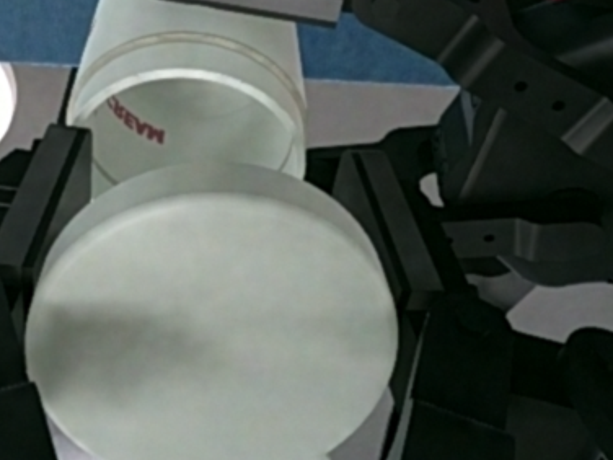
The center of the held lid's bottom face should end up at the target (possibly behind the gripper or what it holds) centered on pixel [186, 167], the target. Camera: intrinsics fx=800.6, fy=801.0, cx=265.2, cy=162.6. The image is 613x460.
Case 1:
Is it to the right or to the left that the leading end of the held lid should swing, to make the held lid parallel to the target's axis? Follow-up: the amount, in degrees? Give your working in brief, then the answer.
Leading end at (213, 313)
10 mm back along its center line: (214, 357)
If it were straight, that would be at (212, 370)
The difference has a component of 1.9 px to the right
At about 6.98 px/mm, that's 1.9 / 6.98 = 0.3 mm
Its back end leans asin(0.3 / 10) = 2° that way, so its leading end points to the left
=> 2° right
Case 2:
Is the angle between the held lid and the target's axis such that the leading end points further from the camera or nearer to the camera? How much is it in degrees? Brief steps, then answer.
If it were straight, the held lid would be seen about 53° from end-on
It's seen about 38° from end-on
Its back end leans 53 - 38 = 15° nearer to the camera, so its leading end points further from the camera
=> 15° further
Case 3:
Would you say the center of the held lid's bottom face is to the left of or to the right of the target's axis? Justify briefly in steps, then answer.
Leading end at (213, 313), target at (186, 167)
Gap along the axis ≈ 36.2 mm
Pushed straight on, it lands at (219, 156)
Its miss has a component of 32.4 px to the right
Scale that way ≈ 5.33 px/mm
Offset = 32.4 / 5.33 = 6.1 mm
=> right
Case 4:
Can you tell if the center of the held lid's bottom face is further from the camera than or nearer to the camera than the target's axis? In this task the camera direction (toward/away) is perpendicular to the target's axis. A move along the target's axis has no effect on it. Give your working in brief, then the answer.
Leading end at (213, 313), target at (186, 167)
Gap along the axis ≈ 36.2 mm
Pushed straight on, it lands at (219, 156)
Its miss has a component of 12.3 px nearer to the camera
Scale that way ≈ 3.94 px/mm
Offset = 12.3 / 3.94 = 3.1 mm
=> nearer
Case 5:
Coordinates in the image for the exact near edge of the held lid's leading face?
(223, 159)
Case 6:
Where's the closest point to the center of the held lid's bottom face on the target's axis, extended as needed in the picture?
(173, 324)
